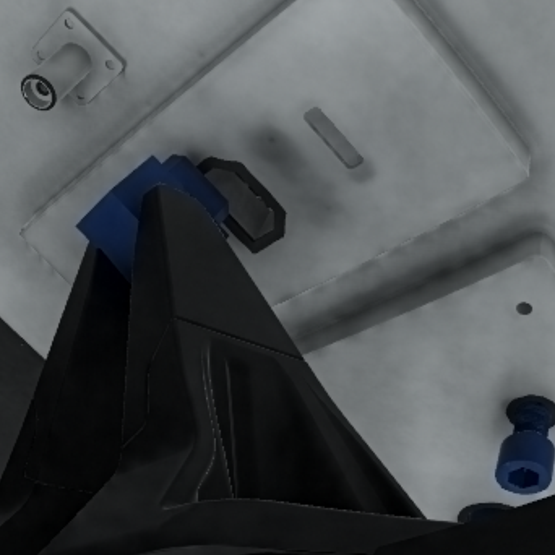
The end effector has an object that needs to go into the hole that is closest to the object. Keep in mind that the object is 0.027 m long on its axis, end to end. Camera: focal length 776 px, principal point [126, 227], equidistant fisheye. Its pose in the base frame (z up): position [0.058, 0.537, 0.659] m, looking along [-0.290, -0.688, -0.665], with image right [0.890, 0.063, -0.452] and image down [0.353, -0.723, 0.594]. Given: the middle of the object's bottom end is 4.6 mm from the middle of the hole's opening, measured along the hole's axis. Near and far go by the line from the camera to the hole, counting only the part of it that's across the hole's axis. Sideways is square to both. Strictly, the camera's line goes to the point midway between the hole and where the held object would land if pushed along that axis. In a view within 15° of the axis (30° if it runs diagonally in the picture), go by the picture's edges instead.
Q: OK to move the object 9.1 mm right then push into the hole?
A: Not yet. Swing the object's rear end 6 degrees right and 8 degrees farther from the camera, pivoting on its leading end. Then make that move, and guide it straight in.

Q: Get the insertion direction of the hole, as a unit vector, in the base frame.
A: [0.00, 0.00, -1.00]

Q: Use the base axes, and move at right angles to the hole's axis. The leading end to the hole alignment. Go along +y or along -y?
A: -y

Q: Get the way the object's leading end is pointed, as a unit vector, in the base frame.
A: [0.05, -0.16, -0.99]

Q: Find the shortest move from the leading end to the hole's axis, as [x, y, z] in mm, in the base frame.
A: [8.6, -3.2, 0.0]
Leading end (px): [195, 189]
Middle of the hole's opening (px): [239, 202]
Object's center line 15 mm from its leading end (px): [162, 222]
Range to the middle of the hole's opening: 16.1 cm
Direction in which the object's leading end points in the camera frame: [0.48, -0.45, 0.75]
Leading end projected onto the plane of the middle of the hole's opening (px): [204, 176]
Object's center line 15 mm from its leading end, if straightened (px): [164, 233]
